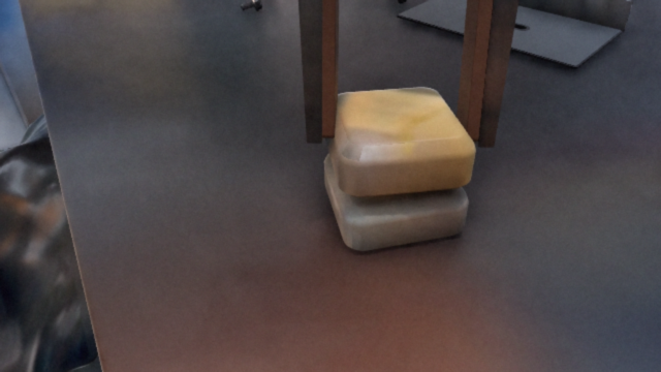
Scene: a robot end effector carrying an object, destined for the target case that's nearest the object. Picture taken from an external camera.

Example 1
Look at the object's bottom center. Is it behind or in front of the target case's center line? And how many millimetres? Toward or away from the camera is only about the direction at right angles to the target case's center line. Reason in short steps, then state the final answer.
Bottom at (393, 157), target case at (393, 167)
Gap along the axis ≈ 3.4 mm
Pushed straight on, it lands at (392, 168)
Its miss has a component of 1.3 px toward the viewer
Scale that way ≈ 2.17 px/mm
Offset = 1.3 / 2.17 = 0.6 mm
Final answer: 0.6 mm in front
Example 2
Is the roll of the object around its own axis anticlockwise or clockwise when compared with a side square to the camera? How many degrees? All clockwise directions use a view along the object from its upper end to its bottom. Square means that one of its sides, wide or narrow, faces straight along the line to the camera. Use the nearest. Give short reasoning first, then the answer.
Across its bottom, its midline runs from (331, 163) to (453, 152)
Square to the camera, that would run from (330, 153) to (457, 161)
So it's rolled about 16° anticlockwise
Final answer: 16 deg anticlockwise
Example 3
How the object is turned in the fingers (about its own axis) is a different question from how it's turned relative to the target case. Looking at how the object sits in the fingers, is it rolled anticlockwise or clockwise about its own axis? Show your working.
Across its bottom, its midline runs from (331, 163) to (453, 152)
Square in the fingers, that would run from (330, 156) to (456, 159)
So it's rolled about 12° anticlockwise
Final answer: Anticlockwise
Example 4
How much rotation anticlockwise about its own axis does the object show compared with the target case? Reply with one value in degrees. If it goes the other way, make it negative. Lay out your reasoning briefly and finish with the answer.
Across its bottom, its midline runs from (331, 163) to (453, 152)
Matched to the target case, that would run from (331, 165) to (452, 150)
So it's rolled about 4° clockwise
Final answer: -4
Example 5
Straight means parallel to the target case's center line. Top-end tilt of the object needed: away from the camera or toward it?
The top end needs tilting 3° toward the camera.
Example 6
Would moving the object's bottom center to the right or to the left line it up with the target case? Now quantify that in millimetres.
0.2 mm right
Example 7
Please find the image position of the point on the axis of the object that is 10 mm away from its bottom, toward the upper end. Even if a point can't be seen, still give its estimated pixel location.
(395, 124)
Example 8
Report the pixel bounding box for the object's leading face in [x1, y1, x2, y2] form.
[322, 122, 476, 201]
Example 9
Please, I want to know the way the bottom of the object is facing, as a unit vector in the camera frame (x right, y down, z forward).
[0.01, 0.81, 0.58]
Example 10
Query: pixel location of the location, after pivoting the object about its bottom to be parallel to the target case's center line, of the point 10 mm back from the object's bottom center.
(395, 125)
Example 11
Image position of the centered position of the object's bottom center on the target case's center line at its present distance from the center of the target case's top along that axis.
(393, 156)
